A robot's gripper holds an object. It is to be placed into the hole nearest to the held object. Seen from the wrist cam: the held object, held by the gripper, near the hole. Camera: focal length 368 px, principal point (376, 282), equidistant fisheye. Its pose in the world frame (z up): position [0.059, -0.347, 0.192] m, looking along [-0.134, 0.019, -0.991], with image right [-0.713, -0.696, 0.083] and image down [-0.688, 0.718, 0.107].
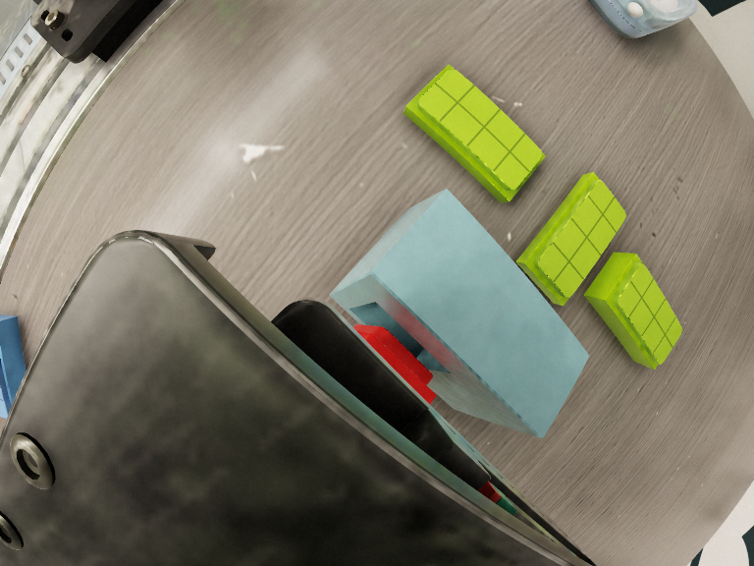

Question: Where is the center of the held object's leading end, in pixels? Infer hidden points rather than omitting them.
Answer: (393, 349)
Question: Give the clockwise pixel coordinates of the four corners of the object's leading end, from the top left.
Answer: (354, 322), (384, 325), (437, 377), (400, 367)
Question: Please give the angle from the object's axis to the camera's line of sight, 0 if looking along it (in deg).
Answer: 77°
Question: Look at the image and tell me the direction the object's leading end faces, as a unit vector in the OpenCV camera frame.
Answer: [0.62, -0.71, 0.33]
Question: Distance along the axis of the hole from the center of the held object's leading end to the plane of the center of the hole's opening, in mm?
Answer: 2.9 mm
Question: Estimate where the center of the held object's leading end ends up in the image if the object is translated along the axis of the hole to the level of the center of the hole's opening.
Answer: (398, 343)
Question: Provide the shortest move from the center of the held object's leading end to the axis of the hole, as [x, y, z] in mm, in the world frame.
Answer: [2.3, -0.5, 1.4]
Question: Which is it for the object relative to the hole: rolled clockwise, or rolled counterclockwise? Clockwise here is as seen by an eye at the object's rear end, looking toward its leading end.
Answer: clockwise
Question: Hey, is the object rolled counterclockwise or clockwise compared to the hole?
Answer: clockwise
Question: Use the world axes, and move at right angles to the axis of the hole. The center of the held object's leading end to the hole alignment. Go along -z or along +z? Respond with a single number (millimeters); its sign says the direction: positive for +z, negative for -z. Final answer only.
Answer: 1.4
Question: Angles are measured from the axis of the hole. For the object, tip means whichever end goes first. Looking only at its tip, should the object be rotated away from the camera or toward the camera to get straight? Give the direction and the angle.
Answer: Toward the camera, 2°
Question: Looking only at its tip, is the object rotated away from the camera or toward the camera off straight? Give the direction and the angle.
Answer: Away from the camera, 2°
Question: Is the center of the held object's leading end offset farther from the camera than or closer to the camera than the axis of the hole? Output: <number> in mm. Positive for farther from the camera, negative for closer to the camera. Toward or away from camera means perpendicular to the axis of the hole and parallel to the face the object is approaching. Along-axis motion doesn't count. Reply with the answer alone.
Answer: 2.1
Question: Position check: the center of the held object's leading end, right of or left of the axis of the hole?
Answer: right
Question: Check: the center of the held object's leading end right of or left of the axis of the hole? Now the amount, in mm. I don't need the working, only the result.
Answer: right, 1.8 mm
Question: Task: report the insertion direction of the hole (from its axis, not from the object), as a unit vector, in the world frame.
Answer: [0.00, -0.95, -0.32]
